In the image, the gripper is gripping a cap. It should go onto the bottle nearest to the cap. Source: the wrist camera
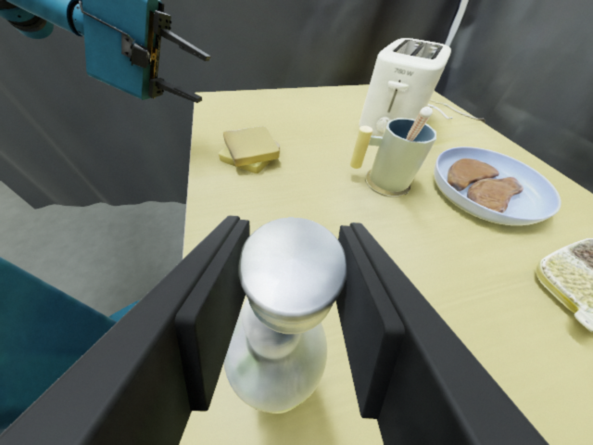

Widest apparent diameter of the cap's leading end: 85 px
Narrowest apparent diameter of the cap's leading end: 84 px
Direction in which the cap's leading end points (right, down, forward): [-0.04, 0.58, 0.82]
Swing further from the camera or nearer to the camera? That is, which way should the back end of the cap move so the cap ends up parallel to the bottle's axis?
Further
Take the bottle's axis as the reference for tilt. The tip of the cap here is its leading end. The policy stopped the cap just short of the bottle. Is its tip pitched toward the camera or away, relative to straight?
Its tip is pitched away from the camera.
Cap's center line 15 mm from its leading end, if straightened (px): (292, 266)
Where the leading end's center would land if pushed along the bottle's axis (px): (289, 315)
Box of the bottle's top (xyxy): [241, 284, 304, 348]
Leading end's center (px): (291, 288)
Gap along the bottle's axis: 27.5 mm
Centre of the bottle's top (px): (273, 313)
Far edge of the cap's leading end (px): (289, 250)
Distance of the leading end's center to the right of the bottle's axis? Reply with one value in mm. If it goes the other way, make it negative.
6.9
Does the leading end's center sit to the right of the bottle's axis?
Yes
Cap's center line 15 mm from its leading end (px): (292, 270)
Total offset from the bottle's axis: 7.0 mm
